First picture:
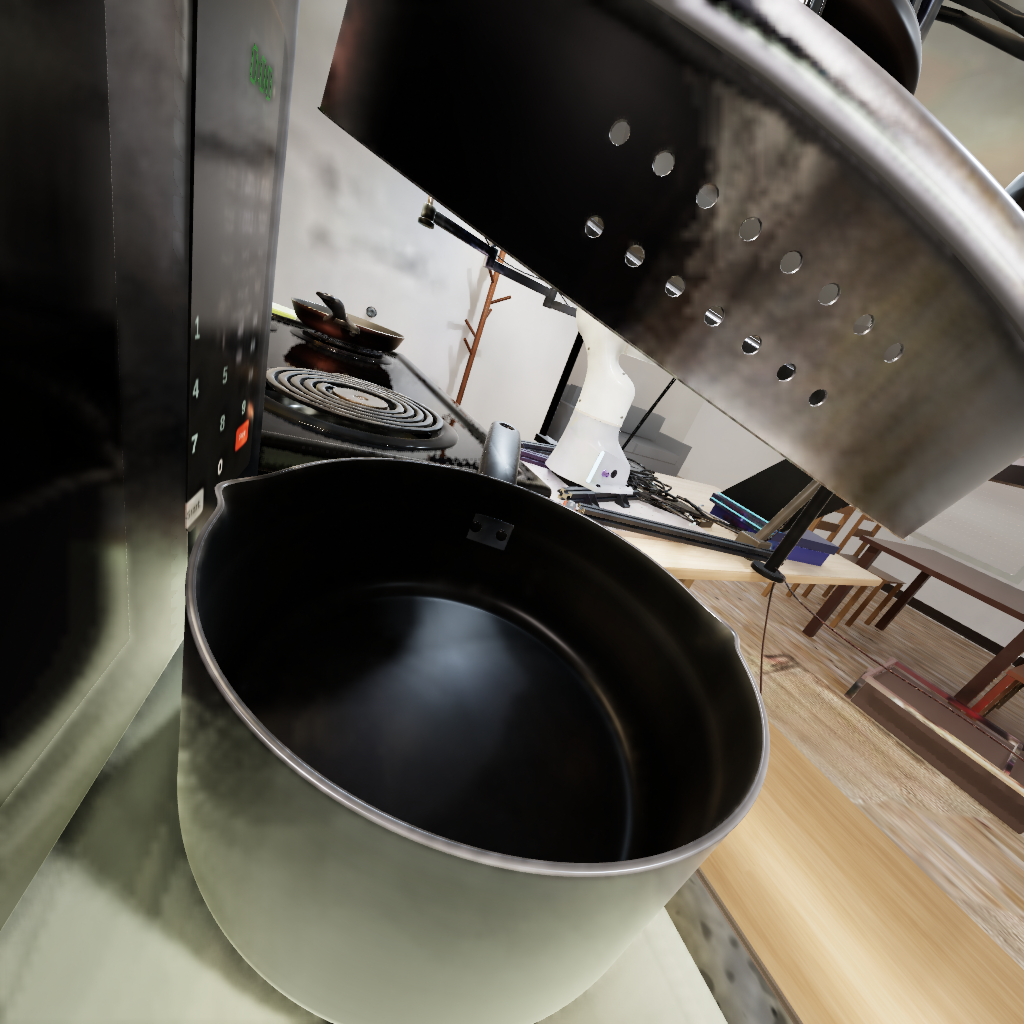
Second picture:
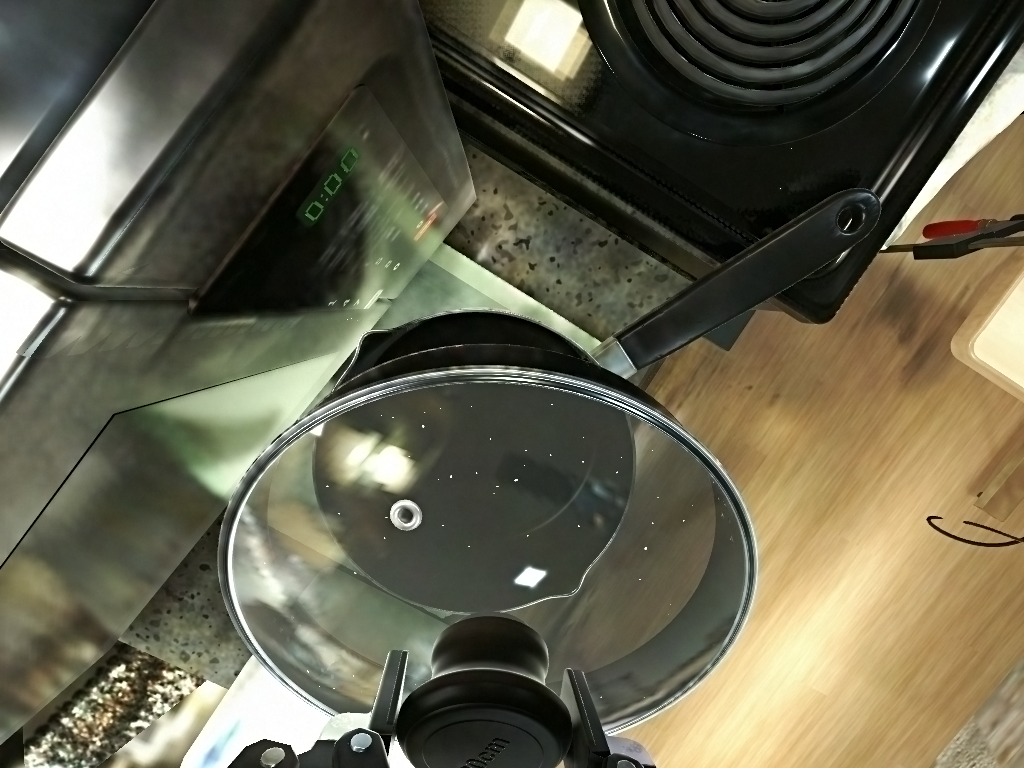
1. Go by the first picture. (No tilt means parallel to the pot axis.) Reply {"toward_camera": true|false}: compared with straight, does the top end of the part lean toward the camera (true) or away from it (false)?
{"toward_camera": true}
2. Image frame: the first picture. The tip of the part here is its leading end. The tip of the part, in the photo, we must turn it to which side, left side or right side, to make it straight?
right
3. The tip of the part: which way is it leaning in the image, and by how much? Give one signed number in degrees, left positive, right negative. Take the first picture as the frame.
14°
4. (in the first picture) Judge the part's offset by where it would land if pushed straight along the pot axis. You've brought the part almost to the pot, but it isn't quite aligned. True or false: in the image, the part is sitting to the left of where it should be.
False
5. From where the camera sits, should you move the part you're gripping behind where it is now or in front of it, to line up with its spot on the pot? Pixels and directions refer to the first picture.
In front
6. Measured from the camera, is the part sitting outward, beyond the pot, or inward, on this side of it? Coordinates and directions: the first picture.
Outward
